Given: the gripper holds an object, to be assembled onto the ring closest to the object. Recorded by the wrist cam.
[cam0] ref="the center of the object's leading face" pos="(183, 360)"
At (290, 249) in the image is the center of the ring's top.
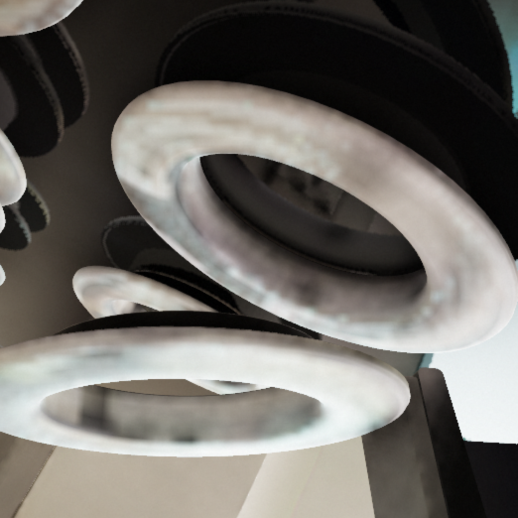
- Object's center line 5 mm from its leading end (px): (182, 392)
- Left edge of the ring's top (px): (109, 155)
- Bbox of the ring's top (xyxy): [111, 103, 503, 358]
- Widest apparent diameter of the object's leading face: 286 px
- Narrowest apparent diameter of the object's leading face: 87 px
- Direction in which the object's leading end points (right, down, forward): [0.01, -0.89, 0.45]
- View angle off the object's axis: 73°
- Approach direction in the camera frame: [0.45, -0.80, 0.39]
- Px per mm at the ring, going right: 6.5
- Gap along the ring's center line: 21.6 mm
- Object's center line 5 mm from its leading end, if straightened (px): (168, 389)
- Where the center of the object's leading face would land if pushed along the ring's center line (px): (243, 247)
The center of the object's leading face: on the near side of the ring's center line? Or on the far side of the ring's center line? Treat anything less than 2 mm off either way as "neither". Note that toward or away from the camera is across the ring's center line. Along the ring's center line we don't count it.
Far side
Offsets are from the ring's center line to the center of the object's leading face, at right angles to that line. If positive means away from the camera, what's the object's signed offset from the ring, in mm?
+7.7 mm
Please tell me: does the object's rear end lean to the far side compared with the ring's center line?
No
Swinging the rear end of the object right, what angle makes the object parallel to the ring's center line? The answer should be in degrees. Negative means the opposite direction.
-26
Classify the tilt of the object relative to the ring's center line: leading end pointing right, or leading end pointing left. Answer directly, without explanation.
Left
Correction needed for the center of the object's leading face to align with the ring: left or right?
Right
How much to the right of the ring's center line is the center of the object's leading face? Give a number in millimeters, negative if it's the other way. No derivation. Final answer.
-6.7
